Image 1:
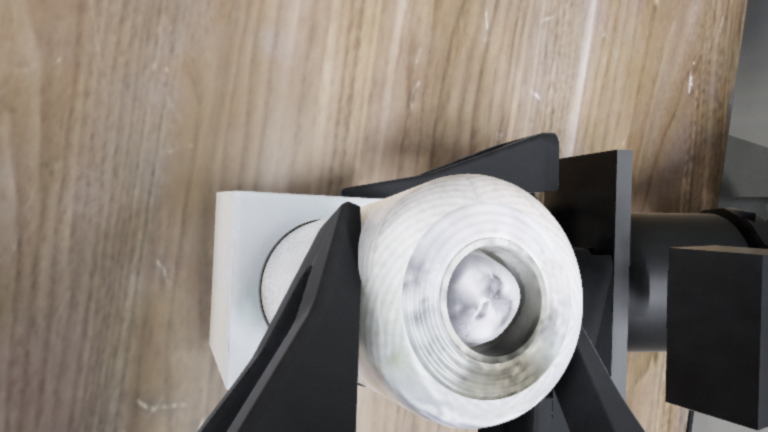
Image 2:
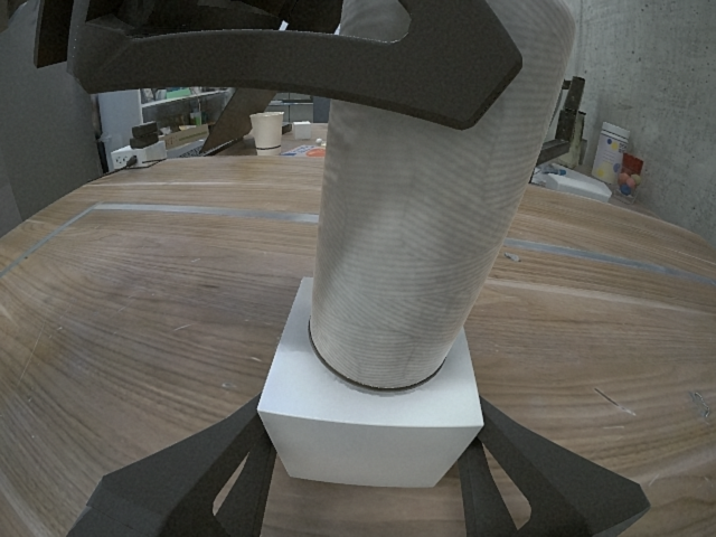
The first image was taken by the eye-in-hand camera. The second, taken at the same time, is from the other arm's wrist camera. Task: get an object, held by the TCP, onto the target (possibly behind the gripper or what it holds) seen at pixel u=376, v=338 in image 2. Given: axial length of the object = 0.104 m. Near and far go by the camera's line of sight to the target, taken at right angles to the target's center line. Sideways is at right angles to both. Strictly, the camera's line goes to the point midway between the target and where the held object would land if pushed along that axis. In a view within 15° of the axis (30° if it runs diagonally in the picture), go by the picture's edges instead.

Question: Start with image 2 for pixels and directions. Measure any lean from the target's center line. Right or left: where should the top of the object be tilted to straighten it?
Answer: left

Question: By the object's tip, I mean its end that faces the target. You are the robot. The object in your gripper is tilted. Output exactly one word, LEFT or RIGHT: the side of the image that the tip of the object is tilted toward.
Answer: LEFT

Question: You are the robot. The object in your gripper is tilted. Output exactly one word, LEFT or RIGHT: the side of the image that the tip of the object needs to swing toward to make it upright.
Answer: RIGHT

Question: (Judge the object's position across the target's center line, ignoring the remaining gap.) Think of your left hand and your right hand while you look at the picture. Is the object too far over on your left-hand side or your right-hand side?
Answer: It's too far over on the right-hand side.
